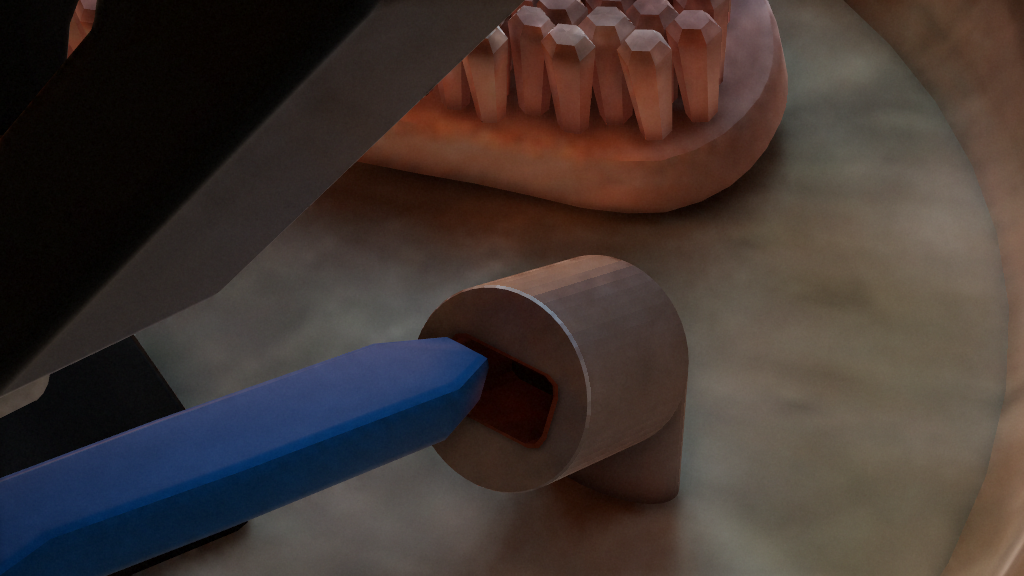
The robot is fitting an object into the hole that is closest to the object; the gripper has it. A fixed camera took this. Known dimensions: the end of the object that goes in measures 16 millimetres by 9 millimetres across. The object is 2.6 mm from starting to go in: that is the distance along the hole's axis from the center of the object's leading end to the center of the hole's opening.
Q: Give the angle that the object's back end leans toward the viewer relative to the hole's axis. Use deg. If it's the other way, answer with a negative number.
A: 0
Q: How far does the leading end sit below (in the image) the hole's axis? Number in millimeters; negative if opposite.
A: -4.2
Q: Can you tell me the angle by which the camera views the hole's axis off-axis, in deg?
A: 35 degrees
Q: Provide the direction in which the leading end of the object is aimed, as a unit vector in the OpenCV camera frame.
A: [0.53, -0.18, 0.83]
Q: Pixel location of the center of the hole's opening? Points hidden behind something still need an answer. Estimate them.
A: (496, 390)
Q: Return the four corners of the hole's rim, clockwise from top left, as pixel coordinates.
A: (456, 331), (557, 382), (537, 450), (438, 398)
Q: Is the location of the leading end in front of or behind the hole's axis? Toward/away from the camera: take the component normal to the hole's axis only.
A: Behind
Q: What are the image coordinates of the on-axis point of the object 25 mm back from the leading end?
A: (357, 411)
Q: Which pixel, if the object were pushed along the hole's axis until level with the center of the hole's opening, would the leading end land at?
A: (471, 367)
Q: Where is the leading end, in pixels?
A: (461, 371)
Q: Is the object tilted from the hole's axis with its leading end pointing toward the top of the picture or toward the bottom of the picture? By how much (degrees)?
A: Up, 1 degree
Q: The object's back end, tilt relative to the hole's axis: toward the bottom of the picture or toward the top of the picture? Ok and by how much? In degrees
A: Down, 1 degree
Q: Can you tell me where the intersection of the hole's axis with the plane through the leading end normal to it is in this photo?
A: (486, 394)
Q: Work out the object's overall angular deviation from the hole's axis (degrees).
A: 1 degree
